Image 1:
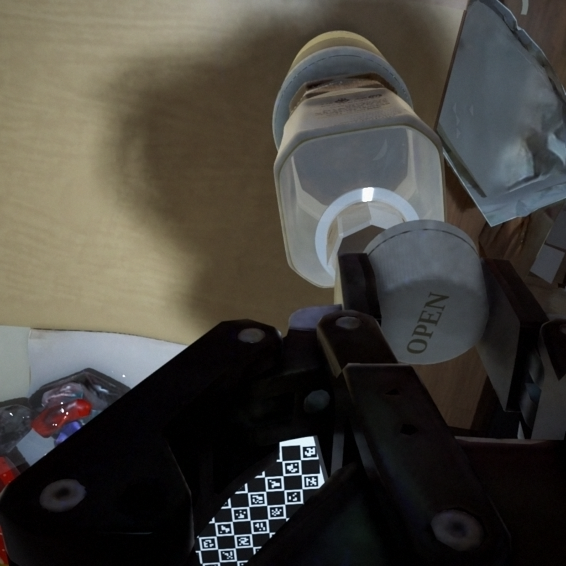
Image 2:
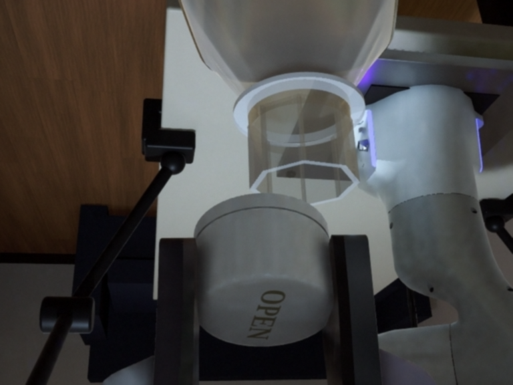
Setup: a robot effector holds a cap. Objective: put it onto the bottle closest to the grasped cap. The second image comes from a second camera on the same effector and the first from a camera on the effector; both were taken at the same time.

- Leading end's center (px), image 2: (260, 236)

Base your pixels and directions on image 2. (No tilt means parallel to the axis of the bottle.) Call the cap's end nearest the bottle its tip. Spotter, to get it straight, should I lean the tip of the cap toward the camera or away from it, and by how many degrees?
Toward the camera, 17°
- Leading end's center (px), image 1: (417, 267)
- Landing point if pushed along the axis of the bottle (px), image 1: (412, 253)
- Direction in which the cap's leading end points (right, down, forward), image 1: [0.05, -0.65, 0.76]
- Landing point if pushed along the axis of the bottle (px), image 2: (259, 193)
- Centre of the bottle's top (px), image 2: (304, 185)
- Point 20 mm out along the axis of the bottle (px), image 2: (310, 267)
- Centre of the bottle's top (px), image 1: (373, 263)
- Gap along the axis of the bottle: 11.1 mm

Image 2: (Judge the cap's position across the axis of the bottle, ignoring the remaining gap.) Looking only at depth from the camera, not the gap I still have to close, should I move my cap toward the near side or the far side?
Toward the near side.
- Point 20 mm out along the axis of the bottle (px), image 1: (379, 292)
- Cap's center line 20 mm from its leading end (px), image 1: (426, 320)

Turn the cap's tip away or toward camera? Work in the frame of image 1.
away

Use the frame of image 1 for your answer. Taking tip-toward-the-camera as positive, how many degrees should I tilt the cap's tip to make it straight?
-16 degrees
